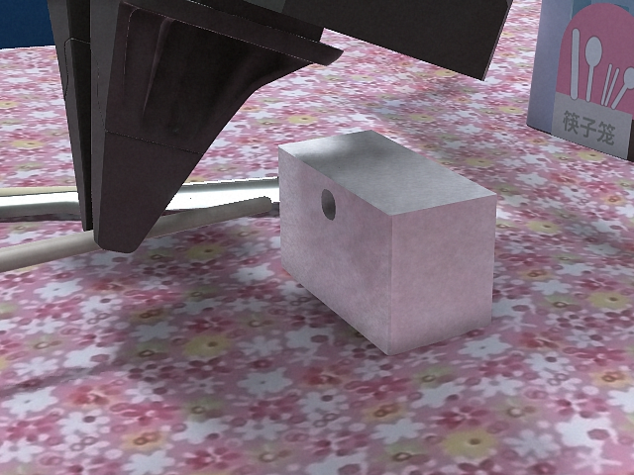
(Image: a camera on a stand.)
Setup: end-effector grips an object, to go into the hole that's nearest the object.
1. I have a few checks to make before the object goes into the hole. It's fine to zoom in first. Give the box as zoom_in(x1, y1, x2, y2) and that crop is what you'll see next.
zoom_in(170, 60, 410, 300)
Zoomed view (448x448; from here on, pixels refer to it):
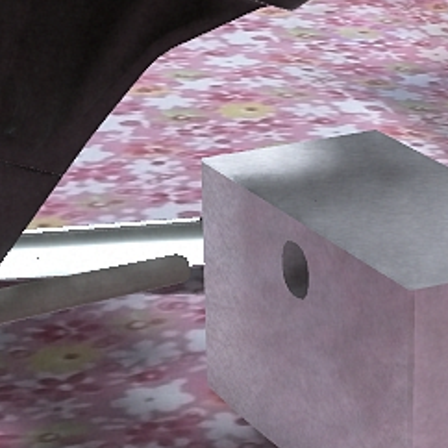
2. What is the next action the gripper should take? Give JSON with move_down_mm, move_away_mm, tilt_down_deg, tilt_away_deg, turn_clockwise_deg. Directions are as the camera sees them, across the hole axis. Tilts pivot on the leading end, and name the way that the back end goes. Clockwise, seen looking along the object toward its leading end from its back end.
{"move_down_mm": 3.7, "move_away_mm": -0.5, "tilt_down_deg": -1, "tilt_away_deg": 3, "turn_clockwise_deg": 0}
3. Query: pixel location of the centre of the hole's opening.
(295, 269)
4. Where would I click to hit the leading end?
(184, 266)
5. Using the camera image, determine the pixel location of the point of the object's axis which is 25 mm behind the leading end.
(36, 298)
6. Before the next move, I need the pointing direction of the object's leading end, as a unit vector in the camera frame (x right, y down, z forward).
[0.87, -0.20, 0.46]
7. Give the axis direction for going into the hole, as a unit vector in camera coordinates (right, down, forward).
[0.89, -0.18, 0.42]
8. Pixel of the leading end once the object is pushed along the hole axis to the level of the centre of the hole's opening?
(289, 247)
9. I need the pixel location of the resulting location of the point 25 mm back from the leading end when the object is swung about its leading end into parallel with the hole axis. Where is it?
(33, 295)
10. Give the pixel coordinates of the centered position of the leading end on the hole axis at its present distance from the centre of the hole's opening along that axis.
(190, 290)
